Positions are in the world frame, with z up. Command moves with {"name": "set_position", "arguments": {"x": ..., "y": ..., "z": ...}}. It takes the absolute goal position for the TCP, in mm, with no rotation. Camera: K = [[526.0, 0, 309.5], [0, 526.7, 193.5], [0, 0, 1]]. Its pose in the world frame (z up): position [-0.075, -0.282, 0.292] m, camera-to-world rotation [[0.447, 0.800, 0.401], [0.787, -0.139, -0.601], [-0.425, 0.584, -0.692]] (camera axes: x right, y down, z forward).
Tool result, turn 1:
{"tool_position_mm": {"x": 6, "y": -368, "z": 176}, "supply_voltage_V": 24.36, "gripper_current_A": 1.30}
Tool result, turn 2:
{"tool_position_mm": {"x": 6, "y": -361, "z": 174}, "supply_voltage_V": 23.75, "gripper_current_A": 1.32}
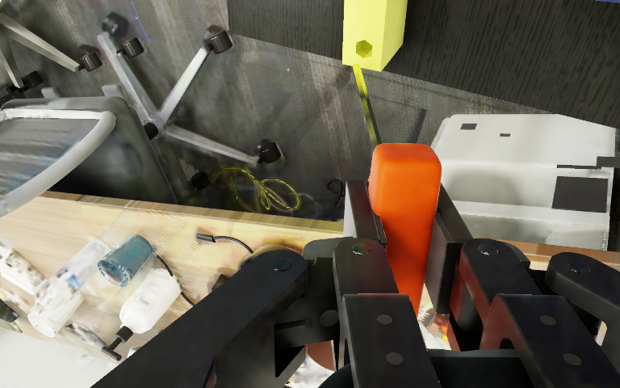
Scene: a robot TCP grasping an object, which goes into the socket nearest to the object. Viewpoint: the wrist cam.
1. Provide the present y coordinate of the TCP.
-361 mm
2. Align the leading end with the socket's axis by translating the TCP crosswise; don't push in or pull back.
{"name": "set_position", "arguments": {"x": 0, "y": -355, "z": 174}}
